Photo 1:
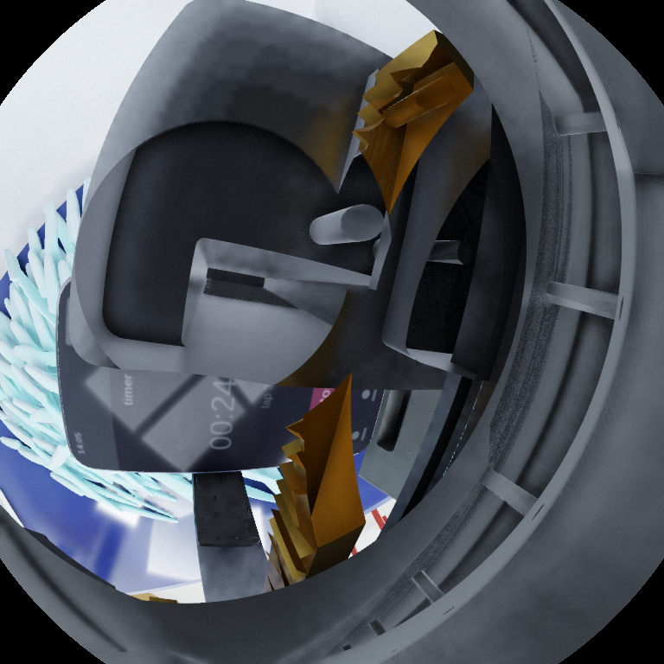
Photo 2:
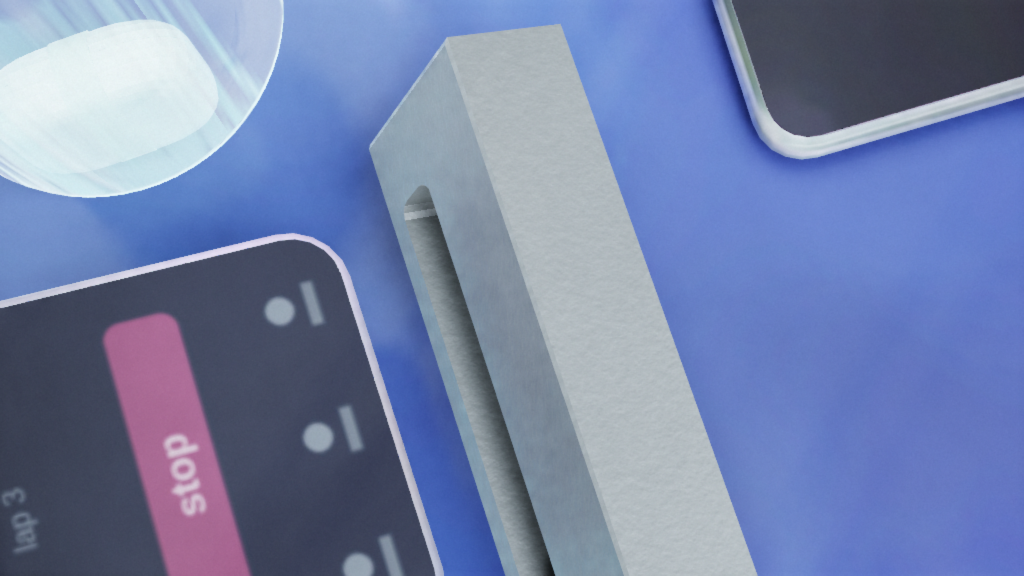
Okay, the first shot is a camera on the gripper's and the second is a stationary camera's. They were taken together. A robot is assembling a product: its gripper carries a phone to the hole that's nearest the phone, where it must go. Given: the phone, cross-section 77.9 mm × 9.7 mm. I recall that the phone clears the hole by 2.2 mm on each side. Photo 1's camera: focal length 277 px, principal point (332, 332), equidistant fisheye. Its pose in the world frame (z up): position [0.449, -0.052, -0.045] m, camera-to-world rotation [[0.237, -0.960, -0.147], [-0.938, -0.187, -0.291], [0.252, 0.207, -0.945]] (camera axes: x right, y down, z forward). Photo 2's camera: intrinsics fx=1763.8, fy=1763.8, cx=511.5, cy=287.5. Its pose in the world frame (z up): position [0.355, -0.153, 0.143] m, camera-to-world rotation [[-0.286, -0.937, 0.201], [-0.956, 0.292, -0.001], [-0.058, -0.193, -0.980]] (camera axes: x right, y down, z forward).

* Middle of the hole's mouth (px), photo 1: (401, 388)
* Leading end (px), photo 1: (380, 389)
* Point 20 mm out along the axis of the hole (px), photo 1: (381, 392)
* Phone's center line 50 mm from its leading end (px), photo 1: (298, 391)
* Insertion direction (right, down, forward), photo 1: [0.71, 0.07, 0.70]
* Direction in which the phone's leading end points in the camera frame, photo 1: [0.83, 0.10, 0.55]
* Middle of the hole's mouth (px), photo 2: (478, 396)
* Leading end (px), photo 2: (393, 422)
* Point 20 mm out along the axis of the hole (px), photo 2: (379, 419)
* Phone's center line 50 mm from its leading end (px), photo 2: (119, 498)
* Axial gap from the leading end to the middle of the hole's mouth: 16.1 mm
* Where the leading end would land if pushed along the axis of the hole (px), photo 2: (472, 404)
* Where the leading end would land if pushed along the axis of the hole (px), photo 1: (396, 387)

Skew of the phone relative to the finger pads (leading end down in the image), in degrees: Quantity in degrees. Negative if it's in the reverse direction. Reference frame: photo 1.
0

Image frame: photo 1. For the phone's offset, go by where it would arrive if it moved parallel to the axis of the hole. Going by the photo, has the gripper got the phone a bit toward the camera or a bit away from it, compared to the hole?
A bit away from the camera, 3.3 mm.

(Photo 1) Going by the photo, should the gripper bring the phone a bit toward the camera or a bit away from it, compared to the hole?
A bit toward the camera, 3.3 mm.

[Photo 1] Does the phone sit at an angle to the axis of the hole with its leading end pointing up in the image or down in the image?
Down

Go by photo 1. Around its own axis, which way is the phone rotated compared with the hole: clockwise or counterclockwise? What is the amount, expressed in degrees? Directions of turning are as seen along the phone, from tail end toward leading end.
0 degrees

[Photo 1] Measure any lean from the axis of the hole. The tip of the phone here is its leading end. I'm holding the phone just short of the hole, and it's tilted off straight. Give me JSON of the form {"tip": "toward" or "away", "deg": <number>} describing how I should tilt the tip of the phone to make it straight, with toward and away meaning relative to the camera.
{"tip": "away", "deg": 10}
